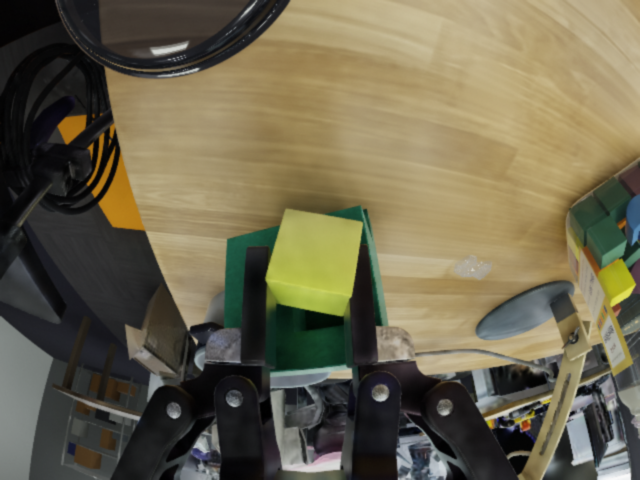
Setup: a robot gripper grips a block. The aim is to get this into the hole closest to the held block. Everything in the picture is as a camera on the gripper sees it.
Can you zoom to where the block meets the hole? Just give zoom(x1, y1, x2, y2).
zoom(210, 190, 390, 370)
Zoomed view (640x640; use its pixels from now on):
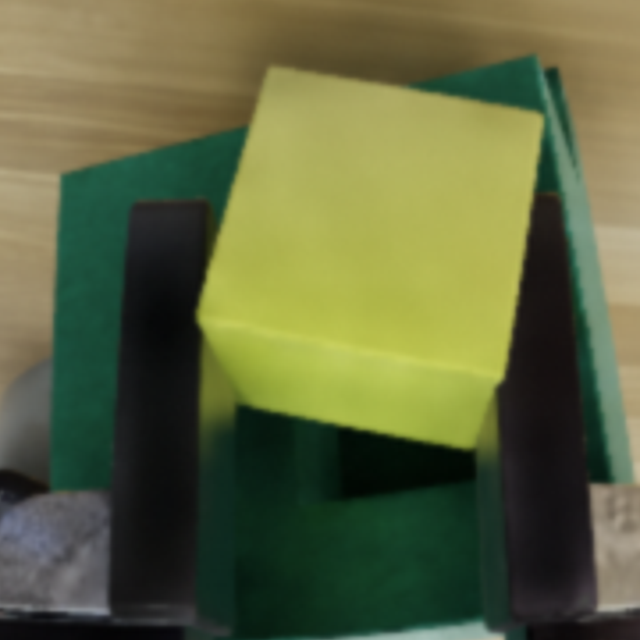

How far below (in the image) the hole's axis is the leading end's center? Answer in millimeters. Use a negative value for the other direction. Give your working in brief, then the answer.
Leading end at (376, 315), hole at (401, 374)
Gap along the axis ≈ 7.5 mm
Pushed straight in, it lands at (396, 336)
Its miss has a component of 38.9 px toward the top of the picture
Scale that way ≈ 8.37 px/mm
Offset = 38.9 / 8.37 = 4.6 mm
Answer: -4.6

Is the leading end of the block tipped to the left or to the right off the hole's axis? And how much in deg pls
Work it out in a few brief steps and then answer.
Leading end at (376, 315)
20 mm back along its center line: (377, 239)
If it were straight, that would be at (309, 247)
The difference has a component of 64.4 px to the right
At about 10.4 px/mm, that's 64.4 / 10.4 = 6.2 mm
Its back end leans asin(6.2 / 20) = 18° that way, so its leading end points to the left
Answer: 18 degrees left

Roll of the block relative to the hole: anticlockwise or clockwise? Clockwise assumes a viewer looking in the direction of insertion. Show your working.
Across its leading end, its midline runs from (260, 293) to (494, 337)
Matched to the hole, that would run from (257, 324) to (494, 305)
So it's rolled about 17° clockwise
Answer: clockwise

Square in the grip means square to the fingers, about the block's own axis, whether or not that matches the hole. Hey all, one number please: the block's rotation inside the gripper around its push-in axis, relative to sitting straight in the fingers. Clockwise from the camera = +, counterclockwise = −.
12°

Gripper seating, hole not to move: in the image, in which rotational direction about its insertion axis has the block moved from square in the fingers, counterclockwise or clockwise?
Clockwise
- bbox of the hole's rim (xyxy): [284, 243, 534, 506]
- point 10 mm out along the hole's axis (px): (374, 349)
